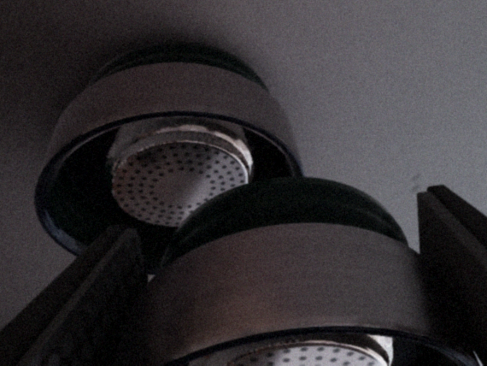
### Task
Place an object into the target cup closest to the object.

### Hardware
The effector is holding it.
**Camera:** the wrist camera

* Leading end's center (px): (287, 266)
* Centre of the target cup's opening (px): (182, 209)
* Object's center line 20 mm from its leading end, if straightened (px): (303, 350)
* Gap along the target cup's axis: 19.0 mm
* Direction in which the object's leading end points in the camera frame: [-0.11, -0.53, 0.84]
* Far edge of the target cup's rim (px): (196, 270)
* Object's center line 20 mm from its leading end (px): (293, 344)
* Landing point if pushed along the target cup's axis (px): (275, 205)

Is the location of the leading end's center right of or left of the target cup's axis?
Right
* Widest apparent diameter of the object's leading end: 238 px
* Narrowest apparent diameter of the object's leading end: 156 px

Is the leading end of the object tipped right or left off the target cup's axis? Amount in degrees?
Right, 7 degrees

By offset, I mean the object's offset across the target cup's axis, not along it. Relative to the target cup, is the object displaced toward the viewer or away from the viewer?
Away from the viewer

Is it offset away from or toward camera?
Away

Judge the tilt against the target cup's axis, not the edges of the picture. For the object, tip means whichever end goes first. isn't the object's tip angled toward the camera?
no
